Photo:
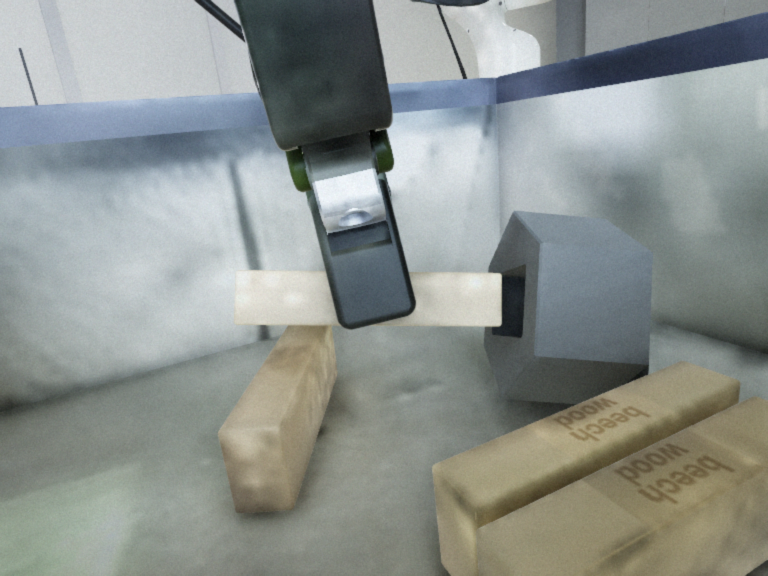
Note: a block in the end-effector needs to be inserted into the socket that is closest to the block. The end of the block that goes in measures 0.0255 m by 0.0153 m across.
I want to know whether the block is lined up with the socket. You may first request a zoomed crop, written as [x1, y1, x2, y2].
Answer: [200, 140, 590, 530]
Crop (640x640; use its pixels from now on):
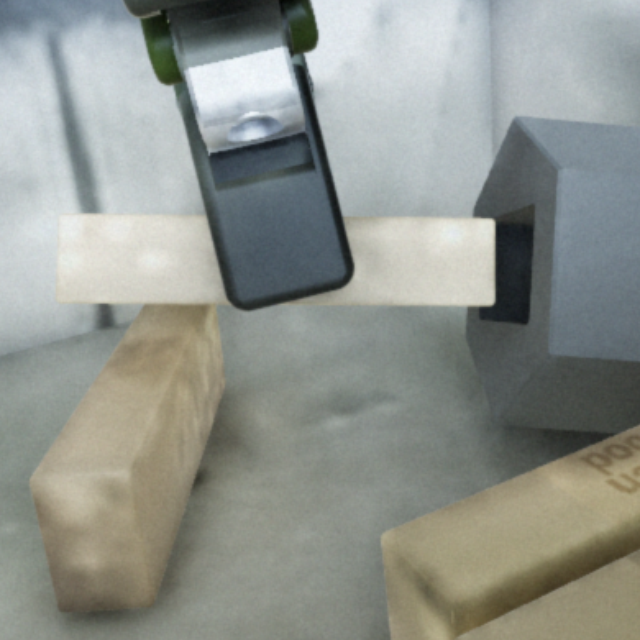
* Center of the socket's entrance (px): (504, 267)
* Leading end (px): (476, 263)
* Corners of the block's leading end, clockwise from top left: (460, 226), (496, 217), (496, 306), (460, 301)
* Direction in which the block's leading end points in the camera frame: [1.00, 0.02, 0.04]
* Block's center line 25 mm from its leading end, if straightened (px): (343, 252)
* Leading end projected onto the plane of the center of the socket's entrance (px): (504, 265)
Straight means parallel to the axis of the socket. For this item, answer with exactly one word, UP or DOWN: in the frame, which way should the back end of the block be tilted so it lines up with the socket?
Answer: UP
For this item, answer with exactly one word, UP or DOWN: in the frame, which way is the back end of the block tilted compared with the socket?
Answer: DOWN
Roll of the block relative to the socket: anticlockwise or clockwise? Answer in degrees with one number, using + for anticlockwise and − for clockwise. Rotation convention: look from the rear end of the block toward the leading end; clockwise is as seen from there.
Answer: -2
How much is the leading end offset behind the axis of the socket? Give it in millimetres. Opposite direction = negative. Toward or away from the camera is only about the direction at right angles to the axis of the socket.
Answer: -0.3
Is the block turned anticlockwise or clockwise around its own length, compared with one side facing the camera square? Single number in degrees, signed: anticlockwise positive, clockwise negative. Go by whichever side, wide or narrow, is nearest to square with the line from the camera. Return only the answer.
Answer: 1
